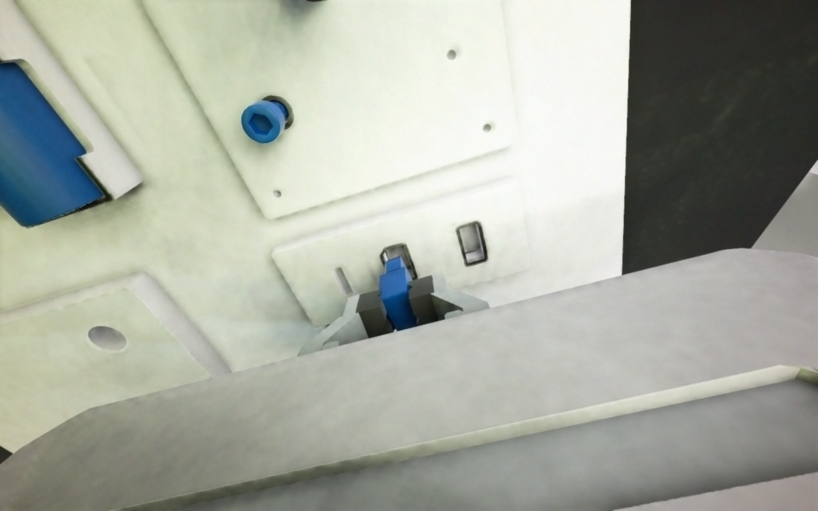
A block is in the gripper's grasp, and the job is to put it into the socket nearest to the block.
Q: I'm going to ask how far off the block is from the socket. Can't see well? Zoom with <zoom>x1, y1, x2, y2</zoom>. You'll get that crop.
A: <zoom>330, 190, 470, 330</zoom>
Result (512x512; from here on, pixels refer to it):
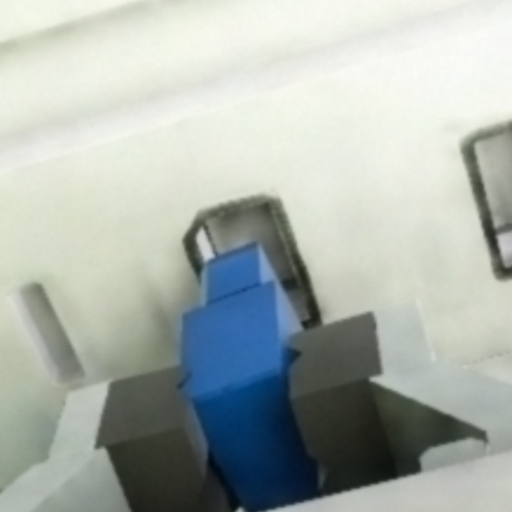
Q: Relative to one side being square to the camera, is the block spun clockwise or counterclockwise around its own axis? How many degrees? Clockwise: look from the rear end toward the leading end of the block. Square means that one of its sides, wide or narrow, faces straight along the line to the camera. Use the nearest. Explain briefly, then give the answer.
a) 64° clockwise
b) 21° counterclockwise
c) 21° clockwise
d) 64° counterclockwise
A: Across its leading end, its midline runs from (223, 314) to (284, 291)
Square to the camera, that would run from (220, 305) to (287, 301)
So it's rolled about 21° counterclockwise
So: b
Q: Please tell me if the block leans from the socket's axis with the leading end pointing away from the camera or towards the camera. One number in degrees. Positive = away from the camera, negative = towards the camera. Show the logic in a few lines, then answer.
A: Leading end at (253, 303)
20 mm back along its center line: (259, 406)
If it were straight, that would be at (261, 408)
The difference has a component of 1.6 px towards the camera
At about 7.08 px/mm, that's 1.6 / 7.08 = 0.2 mm
Its rear end leans asin(0.2 / 20) = 1° that way, so its leading end points away from the camera
So: +1
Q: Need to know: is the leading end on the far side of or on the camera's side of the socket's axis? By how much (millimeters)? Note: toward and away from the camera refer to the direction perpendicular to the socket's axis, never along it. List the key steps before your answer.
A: Leading end at (253, 303), socket at (251, 274)
Gap along the axis ≈ 13.5 mm
Pushed straight in, it lands at (249, 243)
Its miss has a component of 30.6 px towards the camera
Scale that way ≈ 6.34 px/mm
Offset = 30.6 / 6.34 = 4.8 mm
So: 4.8 mm to the camera's side
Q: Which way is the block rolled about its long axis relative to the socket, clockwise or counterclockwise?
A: Counterclockwise
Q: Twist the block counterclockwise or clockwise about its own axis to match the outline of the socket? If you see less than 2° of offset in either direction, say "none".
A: Clockwise
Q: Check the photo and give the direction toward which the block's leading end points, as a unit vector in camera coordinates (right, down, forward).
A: [-0.05, -0.53, 0.85]
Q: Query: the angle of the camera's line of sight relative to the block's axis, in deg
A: 35
